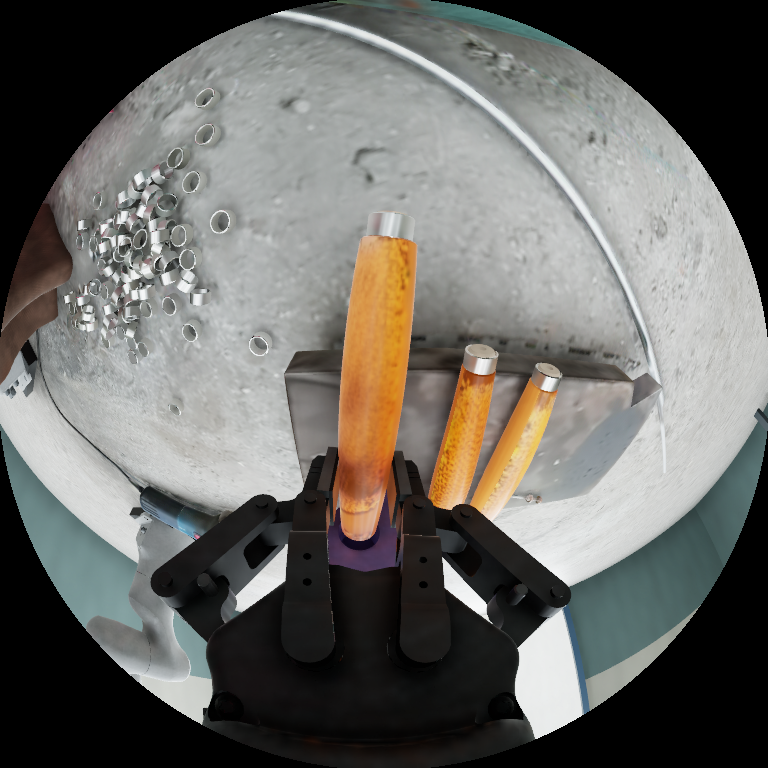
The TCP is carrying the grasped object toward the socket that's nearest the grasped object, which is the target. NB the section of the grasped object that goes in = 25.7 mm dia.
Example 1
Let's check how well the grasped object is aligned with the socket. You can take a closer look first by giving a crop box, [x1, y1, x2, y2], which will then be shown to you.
[260, 440, 440, 620]
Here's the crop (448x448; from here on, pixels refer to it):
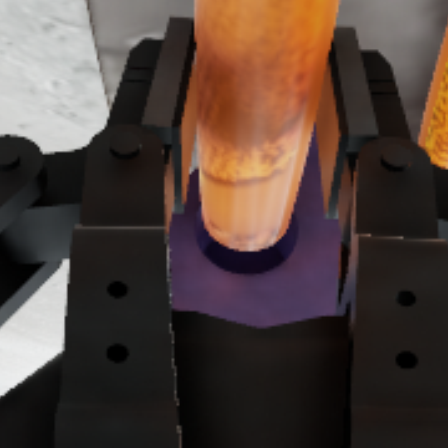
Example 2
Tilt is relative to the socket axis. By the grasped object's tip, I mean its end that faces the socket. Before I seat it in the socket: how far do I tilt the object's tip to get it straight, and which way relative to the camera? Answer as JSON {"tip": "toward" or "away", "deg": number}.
{"tip": "away", "deg": 10}
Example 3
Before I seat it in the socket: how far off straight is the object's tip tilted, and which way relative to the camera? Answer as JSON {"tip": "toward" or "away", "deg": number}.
{"tip": "toward", "deg": 10}
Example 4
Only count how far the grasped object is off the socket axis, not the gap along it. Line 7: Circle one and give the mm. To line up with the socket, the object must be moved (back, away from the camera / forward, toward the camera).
Forward, toward the camera, 2.0 mm
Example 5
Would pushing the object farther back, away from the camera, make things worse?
Yes
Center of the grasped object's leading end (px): (245,218)
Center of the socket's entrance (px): (246,228)
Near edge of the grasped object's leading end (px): (242,253)
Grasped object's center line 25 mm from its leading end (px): (250,161)
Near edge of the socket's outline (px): (242,274)
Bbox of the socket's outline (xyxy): [194, 183, 298, 274]
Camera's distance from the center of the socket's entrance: 18.4 cm
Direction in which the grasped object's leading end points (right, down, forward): [-0.11, 0.91, 0.41]
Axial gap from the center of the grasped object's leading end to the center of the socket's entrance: 1.7 mm
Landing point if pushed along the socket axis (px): (245,221)
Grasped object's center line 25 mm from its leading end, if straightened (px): (249,176)
